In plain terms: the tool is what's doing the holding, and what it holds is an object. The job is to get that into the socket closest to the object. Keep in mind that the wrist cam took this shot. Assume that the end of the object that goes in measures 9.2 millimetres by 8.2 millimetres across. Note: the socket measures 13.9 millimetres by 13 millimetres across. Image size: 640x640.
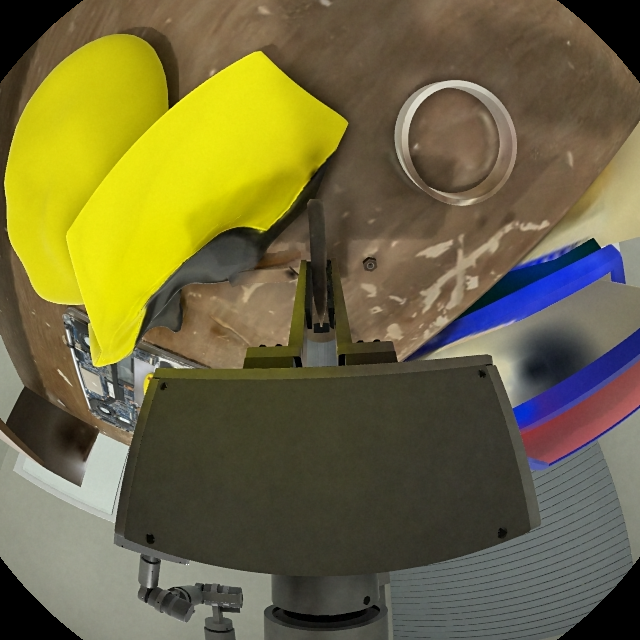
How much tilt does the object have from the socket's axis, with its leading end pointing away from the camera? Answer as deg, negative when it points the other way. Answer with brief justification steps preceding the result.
If it were straight, the object would be seen about 47° from end-on
It's seen about 45° from end-on
Its tail end leans 47 - 45 = 2° towards the camera, so its leading end points away from the camera
So: 2
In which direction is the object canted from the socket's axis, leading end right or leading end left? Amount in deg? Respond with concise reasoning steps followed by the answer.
Leading end at (322, 323)
50 mm back along its center line: (319, 274)
If it were straight, that would be at (320, 272)
The difference has a component of 1.1 px left
At about 1.39 px/mm, that's 1.1 / 1.39 = 0.8 mm
Its tail end leans asin(0.8 / 50) = 1° that way, so its leading end points right
So: Right, 1°
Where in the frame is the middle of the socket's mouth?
(321, 327)
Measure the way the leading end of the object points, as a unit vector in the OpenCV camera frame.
[0.04, 0.71, 0.70]
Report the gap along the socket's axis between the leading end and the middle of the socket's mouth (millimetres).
5.1 mm
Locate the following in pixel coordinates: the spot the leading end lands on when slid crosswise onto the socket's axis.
(321, 323)
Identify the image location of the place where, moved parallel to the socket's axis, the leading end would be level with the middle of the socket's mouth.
(322, 327)
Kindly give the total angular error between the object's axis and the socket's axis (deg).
3°
